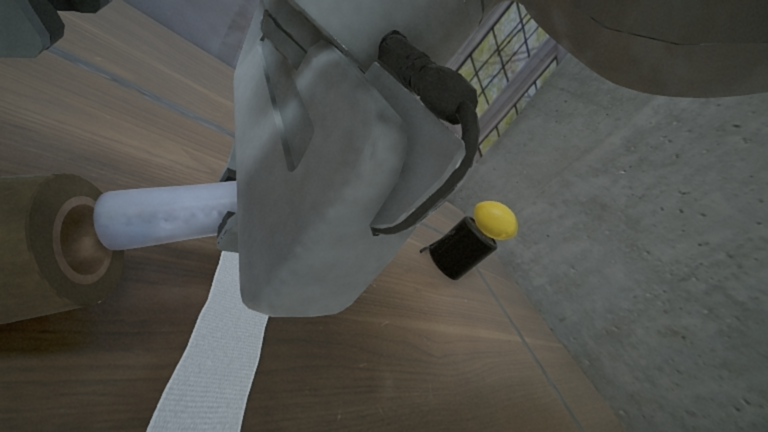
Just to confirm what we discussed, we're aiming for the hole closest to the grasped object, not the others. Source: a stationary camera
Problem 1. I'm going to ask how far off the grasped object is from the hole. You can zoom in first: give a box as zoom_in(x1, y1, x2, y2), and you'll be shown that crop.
zoom_in(10, 100, 260, 350)
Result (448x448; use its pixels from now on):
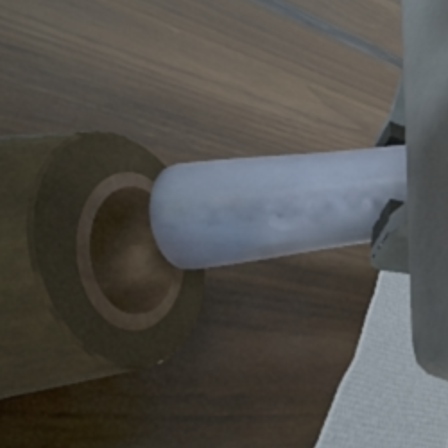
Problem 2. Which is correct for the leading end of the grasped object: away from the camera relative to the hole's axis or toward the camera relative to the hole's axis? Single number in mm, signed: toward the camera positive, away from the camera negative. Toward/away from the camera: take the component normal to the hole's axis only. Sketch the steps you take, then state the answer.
Leading end at (181, 216), hole at (138, 249)
Gap along the axis ≈ 0.4 mm
Pushed straight in, it lands at (180, 217)
Its miss has a component of 47.4 px away from the camera
Scale that way ≈ 2.22 px/mm
Offset = 47.4 / 2.22 = 21.4 mm
So: -21.4
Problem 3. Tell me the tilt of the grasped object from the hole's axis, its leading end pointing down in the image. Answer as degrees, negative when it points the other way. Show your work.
Leading end at (181, 216)
50 mm back along its center line: (372, 194)
If it were straight, that would be at (373, 194)
The difference has a component of 0.4 px up in the image
At about 2.88 px/mm, that's 0.4 / 2.88 = 0.1 mm
Its tail end leans asin(0.1 / 50) = 0° that way
So: 0
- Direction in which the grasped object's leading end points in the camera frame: [-0.91, 0.15, -0.39]
